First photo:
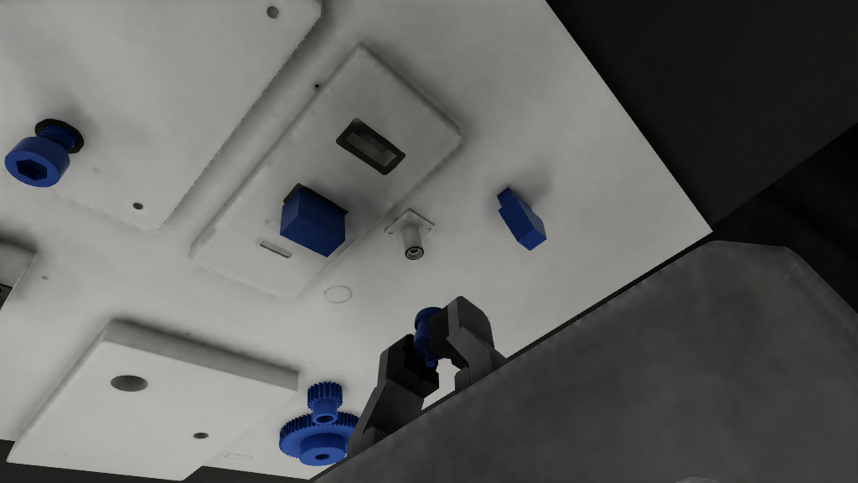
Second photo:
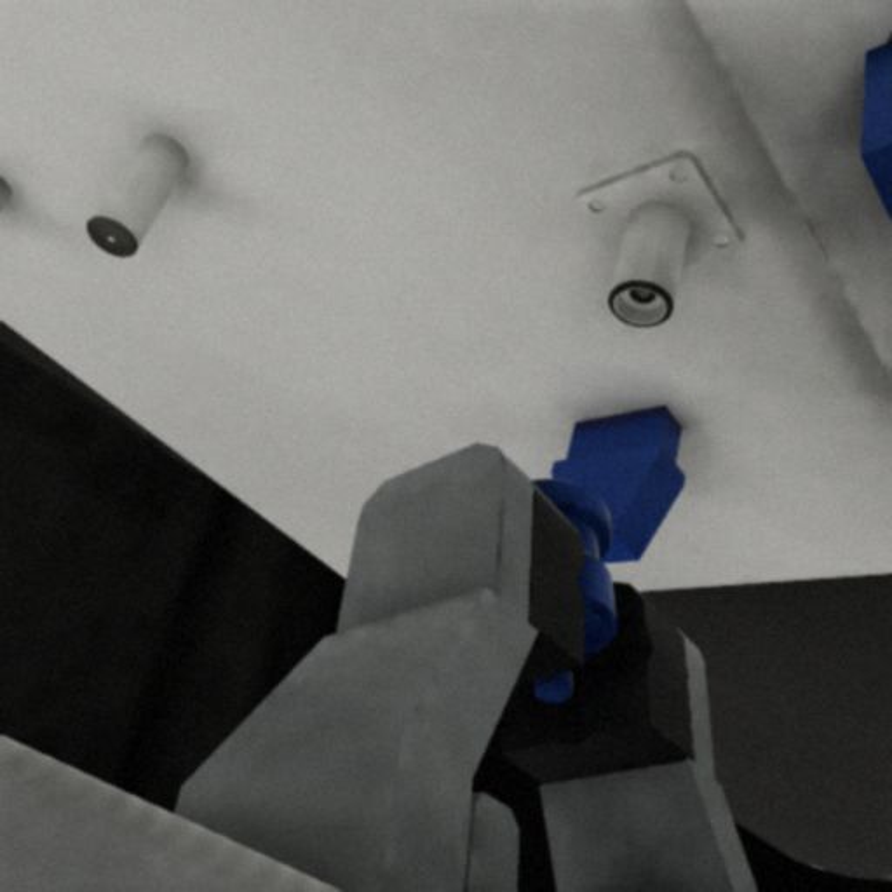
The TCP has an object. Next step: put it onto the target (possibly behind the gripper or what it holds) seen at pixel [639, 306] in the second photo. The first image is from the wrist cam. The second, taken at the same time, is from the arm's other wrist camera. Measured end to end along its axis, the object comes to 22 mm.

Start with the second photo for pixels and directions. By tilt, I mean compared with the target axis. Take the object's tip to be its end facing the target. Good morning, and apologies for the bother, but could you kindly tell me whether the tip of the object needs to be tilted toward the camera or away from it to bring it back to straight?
Toward
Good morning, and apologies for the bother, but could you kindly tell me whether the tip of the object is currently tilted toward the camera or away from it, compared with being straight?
Away
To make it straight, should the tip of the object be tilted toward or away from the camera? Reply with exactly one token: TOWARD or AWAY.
TOWARD
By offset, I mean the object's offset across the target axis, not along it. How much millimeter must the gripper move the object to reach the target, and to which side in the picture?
5 mm to the right
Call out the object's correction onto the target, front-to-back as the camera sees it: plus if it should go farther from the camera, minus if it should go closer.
-2 mm
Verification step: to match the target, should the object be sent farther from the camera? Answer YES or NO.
NO
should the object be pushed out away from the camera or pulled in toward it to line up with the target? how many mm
pulled in toward the camera, 2 mm
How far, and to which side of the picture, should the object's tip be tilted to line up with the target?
14° to the right
